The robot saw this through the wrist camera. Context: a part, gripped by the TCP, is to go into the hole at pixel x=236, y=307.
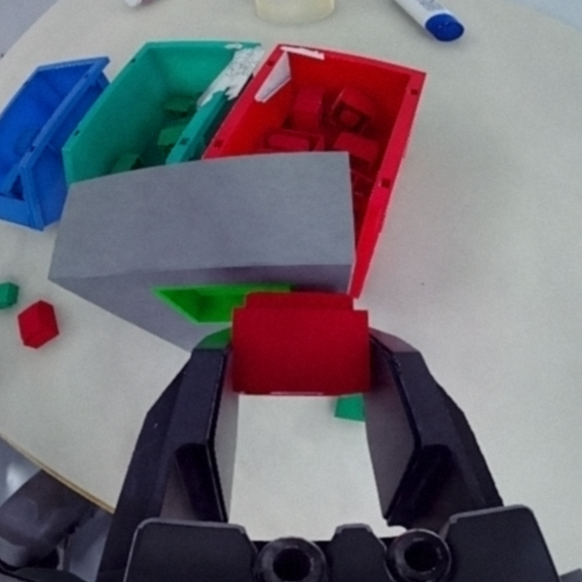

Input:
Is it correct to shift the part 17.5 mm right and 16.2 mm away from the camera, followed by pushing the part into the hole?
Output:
Not yet. That move goes the wrong way. Turn the part 7° counterclockwise, as seen from its rear end. Shift the part 17.5 mm left and 16.2 mm away from the camera. Then push it straight in.
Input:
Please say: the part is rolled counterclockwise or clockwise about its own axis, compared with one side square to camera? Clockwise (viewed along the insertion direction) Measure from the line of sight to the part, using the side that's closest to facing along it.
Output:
Clockwise
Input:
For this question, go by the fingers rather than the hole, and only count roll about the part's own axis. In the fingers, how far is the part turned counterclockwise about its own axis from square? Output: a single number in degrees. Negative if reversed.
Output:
-1
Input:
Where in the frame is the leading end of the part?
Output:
(297, 306)
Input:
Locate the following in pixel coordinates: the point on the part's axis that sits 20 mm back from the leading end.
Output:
(296, 381)
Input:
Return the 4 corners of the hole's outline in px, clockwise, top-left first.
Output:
(158, 290), (289, 286), (298, 320), (199, 322)
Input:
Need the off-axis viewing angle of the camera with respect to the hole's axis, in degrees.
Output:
74°
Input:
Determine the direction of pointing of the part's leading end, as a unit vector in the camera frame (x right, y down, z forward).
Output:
[0.01, -0.99, 0.16]
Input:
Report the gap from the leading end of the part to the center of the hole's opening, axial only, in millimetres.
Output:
4.1 mm
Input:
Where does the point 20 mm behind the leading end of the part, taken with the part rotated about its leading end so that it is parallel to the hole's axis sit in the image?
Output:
(296, 381)
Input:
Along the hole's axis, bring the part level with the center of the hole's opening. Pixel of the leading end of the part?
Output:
(297, 292)
